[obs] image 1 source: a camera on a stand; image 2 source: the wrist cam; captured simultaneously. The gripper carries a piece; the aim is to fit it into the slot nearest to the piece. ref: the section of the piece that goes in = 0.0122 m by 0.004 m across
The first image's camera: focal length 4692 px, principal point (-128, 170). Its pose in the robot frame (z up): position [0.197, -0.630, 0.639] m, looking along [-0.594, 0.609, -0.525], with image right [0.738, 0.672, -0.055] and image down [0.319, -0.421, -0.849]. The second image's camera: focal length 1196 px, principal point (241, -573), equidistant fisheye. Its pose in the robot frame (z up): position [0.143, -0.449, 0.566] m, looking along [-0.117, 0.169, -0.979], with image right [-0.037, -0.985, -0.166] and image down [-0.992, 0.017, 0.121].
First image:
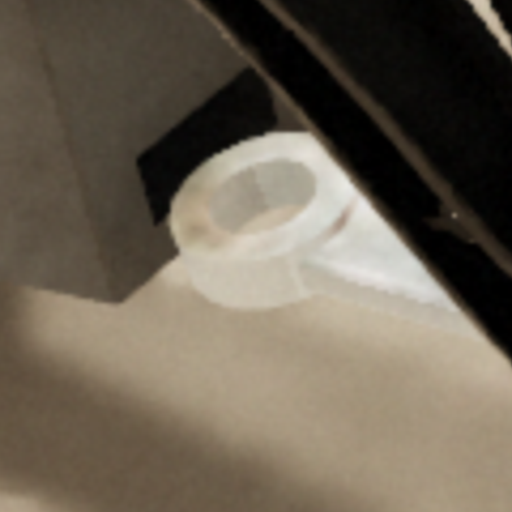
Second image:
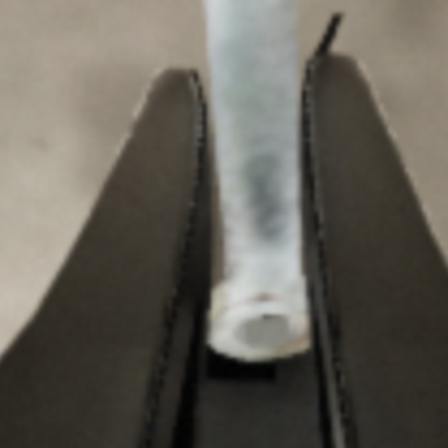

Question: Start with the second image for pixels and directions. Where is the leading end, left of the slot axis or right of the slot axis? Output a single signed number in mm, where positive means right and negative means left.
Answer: 5.8

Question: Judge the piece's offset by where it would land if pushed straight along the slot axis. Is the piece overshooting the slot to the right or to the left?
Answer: right

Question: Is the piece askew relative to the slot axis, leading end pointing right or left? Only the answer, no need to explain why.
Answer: Left

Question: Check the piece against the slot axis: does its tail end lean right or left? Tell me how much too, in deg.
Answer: Right, 2.2°

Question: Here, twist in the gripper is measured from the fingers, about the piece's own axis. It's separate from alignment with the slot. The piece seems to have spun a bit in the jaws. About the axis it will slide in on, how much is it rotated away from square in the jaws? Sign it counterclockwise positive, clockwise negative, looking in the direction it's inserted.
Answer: 7.5°

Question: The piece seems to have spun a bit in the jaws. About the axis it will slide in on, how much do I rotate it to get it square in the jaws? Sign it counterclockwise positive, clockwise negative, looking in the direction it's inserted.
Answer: -7.5°

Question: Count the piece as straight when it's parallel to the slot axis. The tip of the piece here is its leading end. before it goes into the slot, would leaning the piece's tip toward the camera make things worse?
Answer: yes

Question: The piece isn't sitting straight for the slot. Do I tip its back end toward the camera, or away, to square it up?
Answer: Toward

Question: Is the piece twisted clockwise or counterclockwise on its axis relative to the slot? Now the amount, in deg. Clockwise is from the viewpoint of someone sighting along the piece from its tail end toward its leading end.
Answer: Counterclockwise, 9.5°

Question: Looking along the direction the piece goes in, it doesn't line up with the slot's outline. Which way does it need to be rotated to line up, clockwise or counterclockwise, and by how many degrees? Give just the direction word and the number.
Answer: clockwise 9.5
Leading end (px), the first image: (198, 199)
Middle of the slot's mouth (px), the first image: (208, 140)
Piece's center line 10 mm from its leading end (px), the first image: (318, 232)
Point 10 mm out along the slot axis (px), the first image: (327, 161)
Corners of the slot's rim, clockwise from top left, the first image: (135, 158), (260, 55), (278, 122), (155, 226)
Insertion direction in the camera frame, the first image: [-0.71, -0.14, 0.69]
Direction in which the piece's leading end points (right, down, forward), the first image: [-0.71, -0.20, 0.68]
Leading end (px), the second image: (266, 344)
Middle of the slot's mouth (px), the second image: (215, 361)
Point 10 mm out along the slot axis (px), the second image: (206, 321)
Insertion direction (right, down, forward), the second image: [0.07, 0.95, 0.31]
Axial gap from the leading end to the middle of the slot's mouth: 3.7 mm
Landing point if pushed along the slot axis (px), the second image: (268, 359)
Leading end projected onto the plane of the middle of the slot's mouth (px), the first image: (155, 191)

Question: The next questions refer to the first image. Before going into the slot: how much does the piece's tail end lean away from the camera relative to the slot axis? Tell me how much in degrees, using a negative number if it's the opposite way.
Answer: 0.7

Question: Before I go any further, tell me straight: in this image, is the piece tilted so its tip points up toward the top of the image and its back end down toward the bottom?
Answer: Yes

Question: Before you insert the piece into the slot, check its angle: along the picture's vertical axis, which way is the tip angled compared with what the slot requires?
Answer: Up
